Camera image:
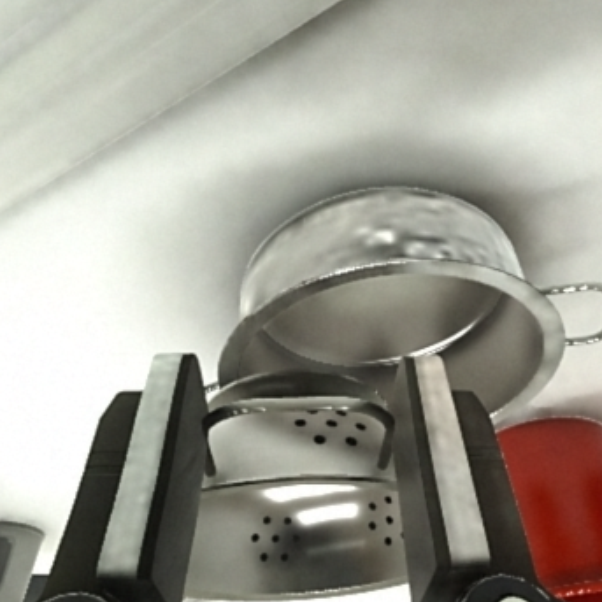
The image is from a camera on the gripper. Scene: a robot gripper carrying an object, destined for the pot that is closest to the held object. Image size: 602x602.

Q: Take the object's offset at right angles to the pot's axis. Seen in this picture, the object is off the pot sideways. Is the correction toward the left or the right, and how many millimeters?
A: Toward the right, 29.4 mm
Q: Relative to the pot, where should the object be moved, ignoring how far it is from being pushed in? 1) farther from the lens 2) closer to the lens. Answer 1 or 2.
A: 2
